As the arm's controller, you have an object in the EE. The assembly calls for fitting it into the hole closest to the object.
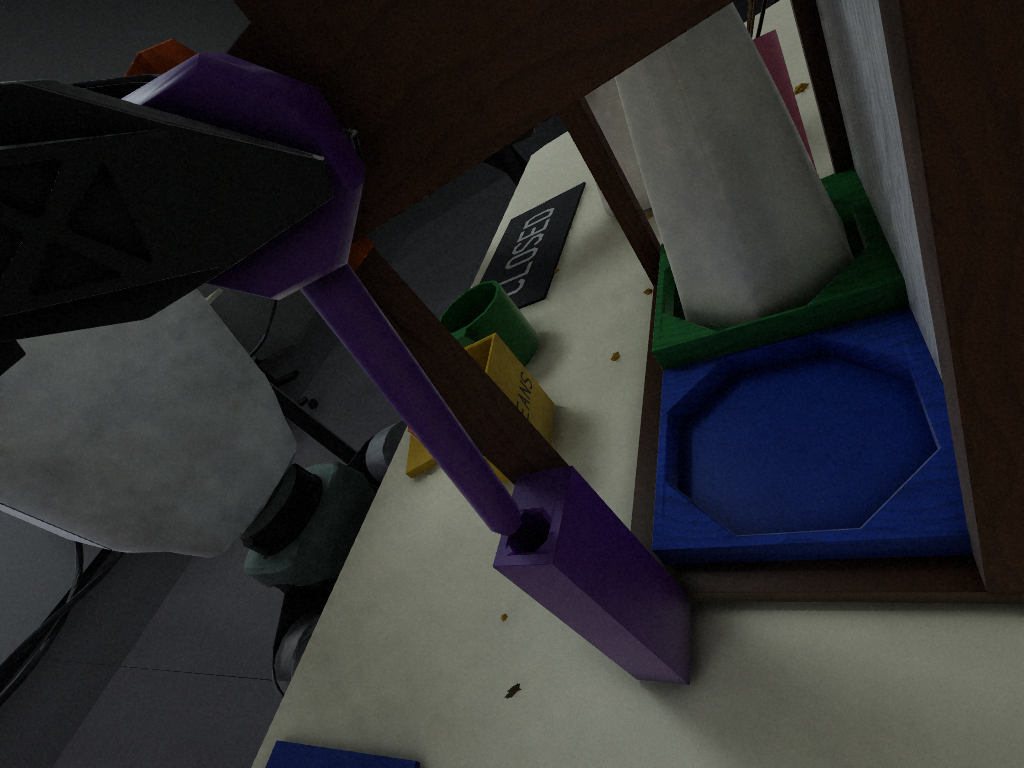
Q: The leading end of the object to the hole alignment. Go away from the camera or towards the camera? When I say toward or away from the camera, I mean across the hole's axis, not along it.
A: Towards

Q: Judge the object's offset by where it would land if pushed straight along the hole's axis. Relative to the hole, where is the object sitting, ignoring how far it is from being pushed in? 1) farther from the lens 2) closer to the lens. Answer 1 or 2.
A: 1

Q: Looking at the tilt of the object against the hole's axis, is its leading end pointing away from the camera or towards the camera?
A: Away

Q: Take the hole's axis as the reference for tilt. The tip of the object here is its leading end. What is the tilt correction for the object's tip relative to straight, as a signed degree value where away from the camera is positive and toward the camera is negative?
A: -6°

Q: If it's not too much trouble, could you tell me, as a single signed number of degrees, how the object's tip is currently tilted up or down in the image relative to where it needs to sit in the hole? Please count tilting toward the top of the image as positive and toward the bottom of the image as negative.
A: -8°

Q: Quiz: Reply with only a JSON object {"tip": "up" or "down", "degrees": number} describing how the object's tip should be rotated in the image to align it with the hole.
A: {"tip": "up", "degrees": 8}
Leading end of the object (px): (509, 524)
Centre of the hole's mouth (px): (529, 530)
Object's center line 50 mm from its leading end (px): (414, 396)
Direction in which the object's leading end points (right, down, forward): [0.41, 0.71, 0.57]
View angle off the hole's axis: 46°
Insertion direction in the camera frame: [0.56, 0.64, 0.52]
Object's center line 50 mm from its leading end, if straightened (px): (382, 411)
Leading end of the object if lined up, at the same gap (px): (519, 522)
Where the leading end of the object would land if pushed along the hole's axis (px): (519, 533)
